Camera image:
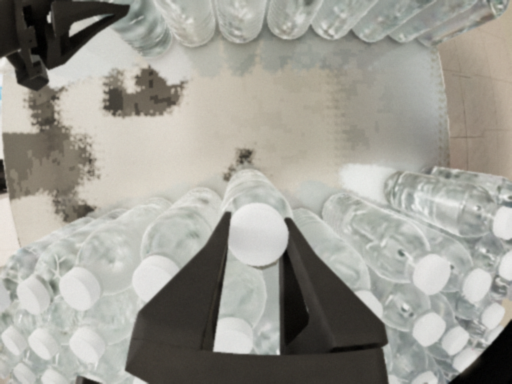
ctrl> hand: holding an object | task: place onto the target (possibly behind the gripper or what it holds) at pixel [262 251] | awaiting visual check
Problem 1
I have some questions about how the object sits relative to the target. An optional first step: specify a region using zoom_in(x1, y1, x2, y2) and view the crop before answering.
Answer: zoom_in(170, 100, 330, 260)
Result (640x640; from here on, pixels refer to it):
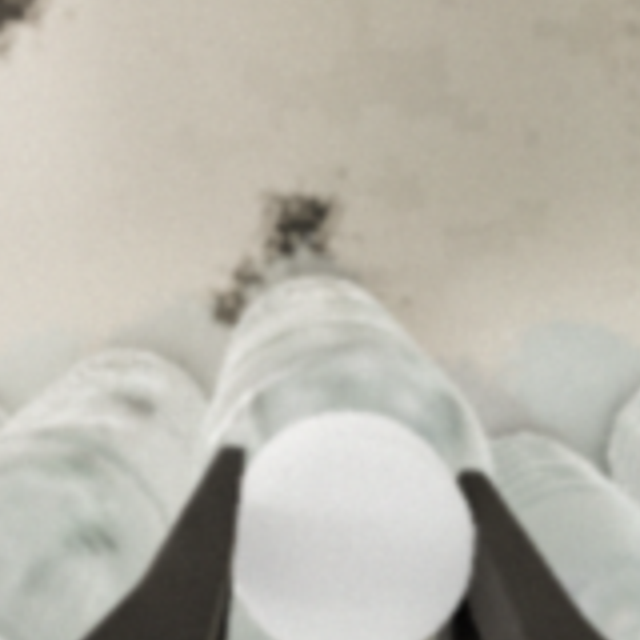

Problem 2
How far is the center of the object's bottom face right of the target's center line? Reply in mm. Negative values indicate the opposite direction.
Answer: -0.7

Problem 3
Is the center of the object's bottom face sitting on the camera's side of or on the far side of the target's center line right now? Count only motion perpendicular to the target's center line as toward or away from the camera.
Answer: Camera's side

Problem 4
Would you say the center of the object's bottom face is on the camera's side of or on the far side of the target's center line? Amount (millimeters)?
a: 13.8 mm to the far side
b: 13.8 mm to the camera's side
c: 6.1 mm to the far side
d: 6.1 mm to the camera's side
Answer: b
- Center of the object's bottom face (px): [345, 521]
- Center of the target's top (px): [368, 605]
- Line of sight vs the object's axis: 16°
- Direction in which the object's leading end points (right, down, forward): [-0.07, -0.13, 0.99]
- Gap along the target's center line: 4.5 mm
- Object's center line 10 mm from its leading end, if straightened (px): [351, 547]
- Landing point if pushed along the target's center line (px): [343, 510]
